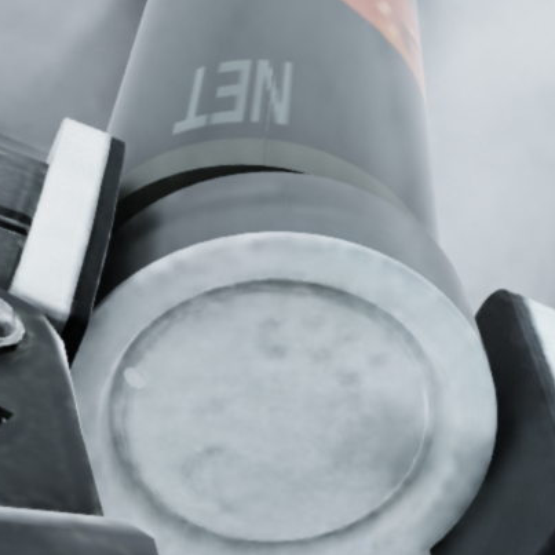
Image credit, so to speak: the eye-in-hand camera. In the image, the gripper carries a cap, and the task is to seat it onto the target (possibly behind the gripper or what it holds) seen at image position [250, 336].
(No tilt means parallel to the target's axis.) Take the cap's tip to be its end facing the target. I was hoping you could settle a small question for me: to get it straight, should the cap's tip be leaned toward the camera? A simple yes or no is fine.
Yes
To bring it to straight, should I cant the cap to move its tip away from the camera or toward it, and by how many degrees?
Tip toward the camera, 5°
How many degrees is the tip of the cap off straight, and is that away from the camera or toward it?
5°, away from the camera
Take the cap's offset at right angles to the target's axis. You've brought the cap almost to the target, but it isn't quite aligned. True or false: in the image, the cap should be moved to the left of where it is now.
True
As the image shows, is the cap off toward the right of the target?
Yes
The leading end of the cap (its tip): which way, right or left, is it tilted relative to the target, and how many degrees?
Left, 5°
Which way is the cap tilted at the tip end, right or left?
Left
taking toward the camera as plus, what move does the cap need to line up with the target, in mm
-1.9 mm
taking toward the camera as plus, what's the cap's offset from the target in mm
+1.9 mm
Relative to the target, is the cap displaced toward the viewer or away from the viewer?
Toward the viewer
